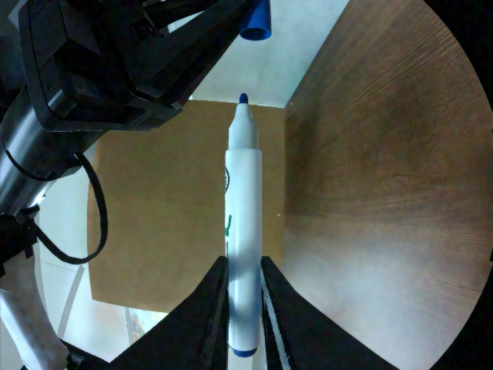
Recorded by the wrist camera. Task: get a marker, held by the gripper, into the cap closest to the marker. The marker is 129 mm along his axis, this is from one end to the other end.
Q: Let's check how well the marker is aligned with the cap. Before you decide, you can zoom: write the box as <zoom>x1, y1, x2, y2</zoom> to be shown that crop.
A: <zoom>180, 0, 340, 160</zoom>
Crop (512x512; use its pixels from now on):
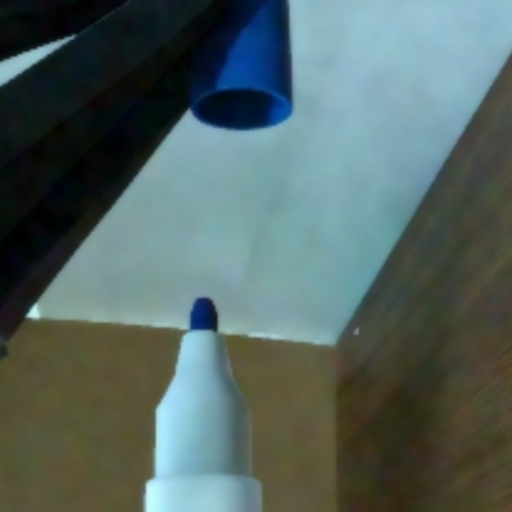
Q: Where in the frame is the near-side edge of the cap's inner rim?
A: (242, 88)
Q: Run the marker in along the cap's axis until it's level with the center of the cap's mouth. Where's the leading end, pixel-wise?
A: (205, 110)
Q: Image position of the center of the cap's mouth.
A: (241, 109)
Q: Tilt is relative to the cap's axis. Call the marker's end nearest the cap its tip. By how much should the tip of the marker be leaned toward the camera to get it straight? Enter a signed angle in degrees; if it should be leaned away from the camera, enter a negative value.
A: 13°
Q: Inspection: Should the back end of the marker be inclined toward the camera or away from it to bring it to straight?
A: The back end should be inclined 13° away from the camera.
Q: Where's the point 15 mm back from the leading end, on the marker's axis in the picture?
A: (203, 394)
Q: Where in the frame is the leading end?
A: (203, 297)
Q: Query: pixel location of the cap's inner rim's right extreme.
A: (287, 111)
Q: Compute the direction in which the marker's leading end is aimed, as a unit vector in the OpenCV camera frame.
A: [0.00, -1.00, 0.02]
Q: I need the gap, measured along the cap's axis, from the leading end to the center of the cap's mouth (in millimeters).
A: 31
